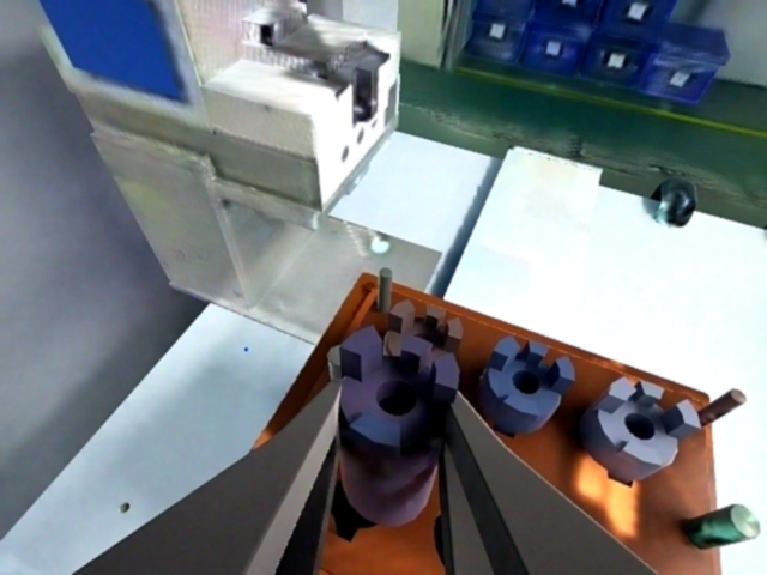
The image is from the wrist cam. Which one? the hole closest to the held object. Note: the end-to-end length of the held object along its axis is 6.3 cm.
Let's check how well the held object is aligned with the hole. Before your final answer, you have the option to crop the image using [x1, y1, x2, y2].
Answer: [260, 305, 530, 575]
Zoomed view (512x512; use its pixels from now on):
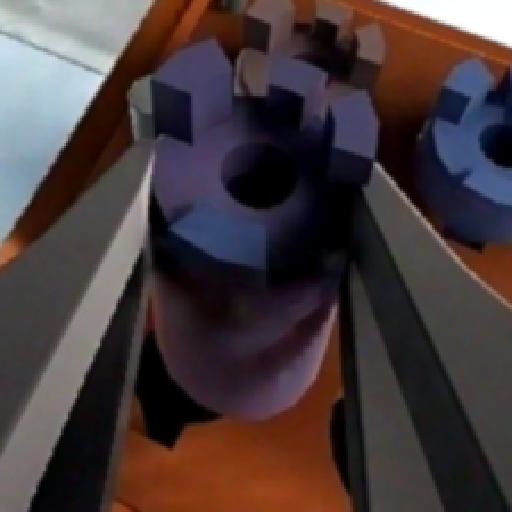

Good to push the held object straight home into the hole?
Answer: Not yet. Tilt the held object's back end 7° toward the bottom of the picture, pivoting on its bottom. Shift the held object 8.7 mm to the left. Then push it straight in.
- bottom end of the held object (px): [241, 332]
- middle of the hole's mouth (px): [191, 345]
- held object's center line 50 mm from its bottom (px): [252, 177]
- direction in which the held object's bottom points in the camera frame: [-0.02, 0.72, 0.69]
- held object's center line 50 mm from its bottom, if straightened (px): [258, 222]
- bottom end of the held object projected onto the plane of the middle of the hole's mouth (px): [238, 348]
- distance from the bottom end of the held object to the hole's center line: 8.7 mm
